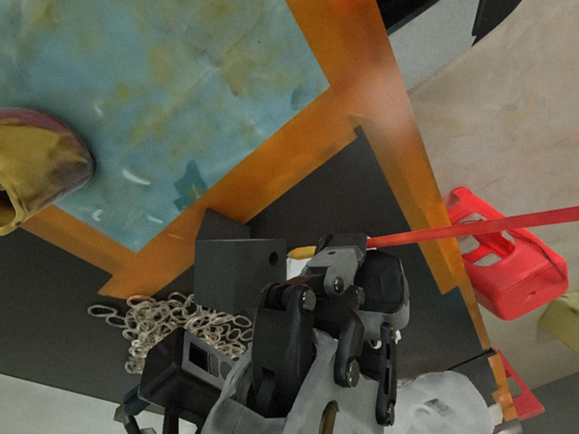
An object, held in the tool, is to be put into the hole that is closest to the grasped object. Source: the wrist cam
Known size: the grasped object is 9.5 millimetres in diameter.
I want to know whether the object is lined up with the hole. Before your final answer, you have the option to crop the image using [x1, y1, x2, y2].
[240, 210, 340, 310]
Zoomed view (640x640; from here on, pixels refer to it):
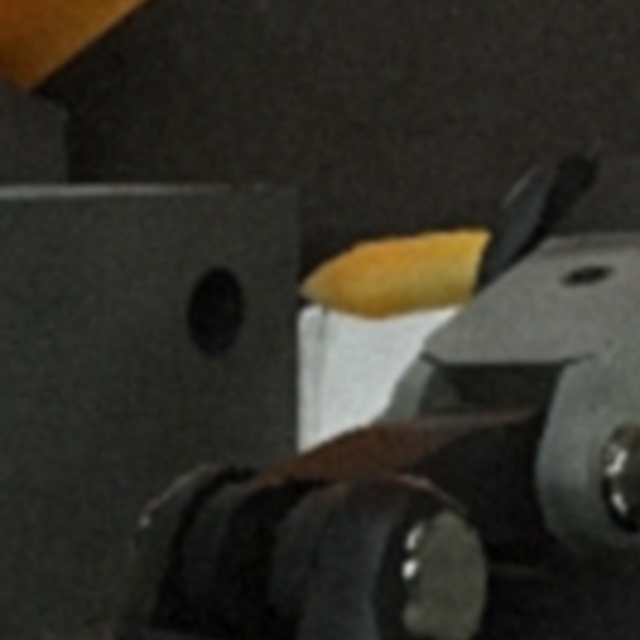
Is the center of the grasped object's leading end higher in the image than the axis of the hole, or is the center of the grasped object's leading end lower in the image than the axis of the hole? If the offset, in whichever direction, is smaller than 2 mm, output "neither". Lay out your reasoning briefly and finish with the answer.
Leading end at (299, 291), hole at (216, 312)
Gap along the axis ≈ 5.9 mm
Pushed straight in, it lands at (263, 289)
Its miss has a component of 26.2 px toward the top of the picture
Scale that way ≈ 7.92 px/mm
Offset = 26.2 / 7.92 = 3.3 mm
Answer: Higher
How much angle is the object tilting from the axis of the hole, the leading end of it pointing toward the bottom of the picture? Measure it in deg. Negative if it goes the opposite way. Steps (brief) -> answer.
Leading end at (299, 291)
20 mm back along its center line: (428, 272)
If it were straight, that would be at (433, 299)
The difference has a component of 26.1 px toward the top of the picture
At about 8.38 px/mm, that's 26.1 / 8.38 = 3.1 mm
Its rear end leans asin(3.1 / 20) = 9° that way, so its leading end points toward the bottom of the picture
Answer: 9
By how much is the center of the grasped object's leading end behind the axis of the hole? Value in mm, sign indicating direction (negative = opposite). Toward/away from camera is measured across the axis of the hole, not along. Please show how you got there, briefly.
Leading end at (299, 291), hole at (216, 312)
Gap along the axis ≈ 5.9 mm
Pushed straight in, it lands at (263, 289)
Its miss has a component of 44.4 px away from the viewer
Scale that way ≈ 4.73 px/mm
Offset = 44.4 / 4.73 = 9.4 mm
Answer: 9.4
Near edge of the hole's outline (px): (187, 311)
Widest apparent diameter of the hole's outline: 92 px
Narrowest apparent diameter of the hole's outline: 56 px
